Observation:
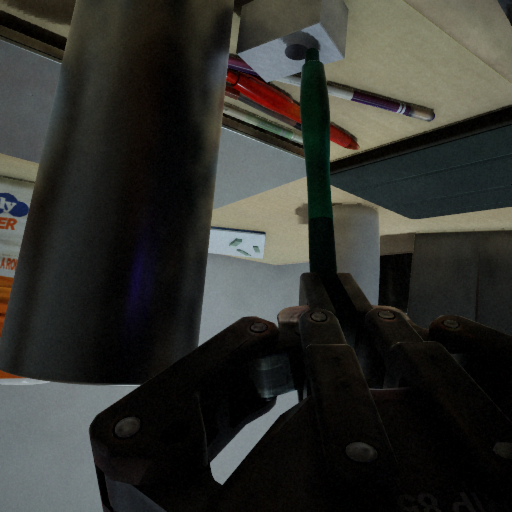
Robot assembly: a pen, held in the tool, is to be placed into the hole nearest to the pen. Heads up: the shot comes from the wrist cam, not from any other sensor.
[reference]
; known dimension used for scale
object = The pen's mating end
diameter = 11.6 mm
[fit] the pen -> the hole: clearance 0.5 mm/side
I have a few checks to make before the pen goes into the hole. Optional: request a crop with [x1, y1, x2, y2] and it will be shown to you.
[250, 10, 360, 120]
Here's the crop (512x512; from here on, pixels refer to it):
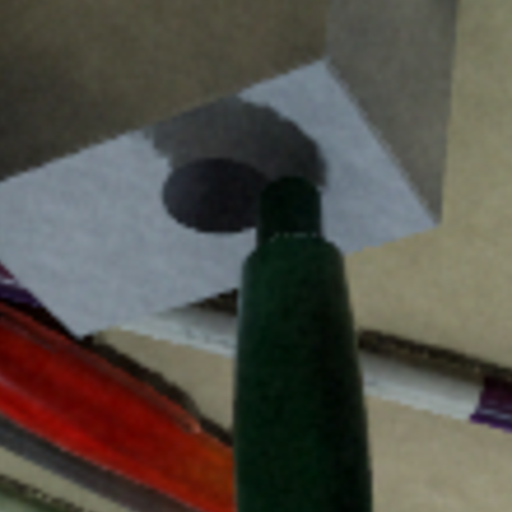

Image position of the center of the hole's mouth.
(218, 197)

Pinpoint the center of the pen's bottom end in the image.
(288, 193)

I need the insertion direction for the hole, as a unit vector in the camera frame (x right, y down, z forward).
[0.11, -0.98, 0.15]

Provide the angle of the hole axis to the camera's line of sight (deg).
54

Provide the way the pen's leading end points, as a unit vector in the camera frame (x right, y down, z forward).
[-0.01, -0.97, 0.24]

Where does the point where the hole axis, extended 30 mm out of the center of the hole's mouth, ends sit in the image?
(192, 454)

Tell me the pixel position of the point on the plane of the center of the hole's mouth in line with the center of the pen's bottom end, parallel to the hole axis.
(289, 182)

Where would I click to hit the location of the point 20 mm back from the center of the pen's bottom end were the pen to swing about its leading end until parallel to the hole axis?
(271, 366)

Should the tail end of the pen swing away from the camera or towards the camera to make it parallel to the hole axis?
Away

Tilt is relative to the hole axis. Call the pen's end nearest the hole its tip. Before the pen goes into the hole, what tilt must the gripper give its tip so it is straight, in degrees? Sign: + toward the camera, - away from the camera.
+5°

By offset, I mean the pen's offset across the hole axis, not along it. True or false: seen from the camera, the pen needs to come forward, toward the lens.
False

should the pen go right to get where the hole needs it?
no
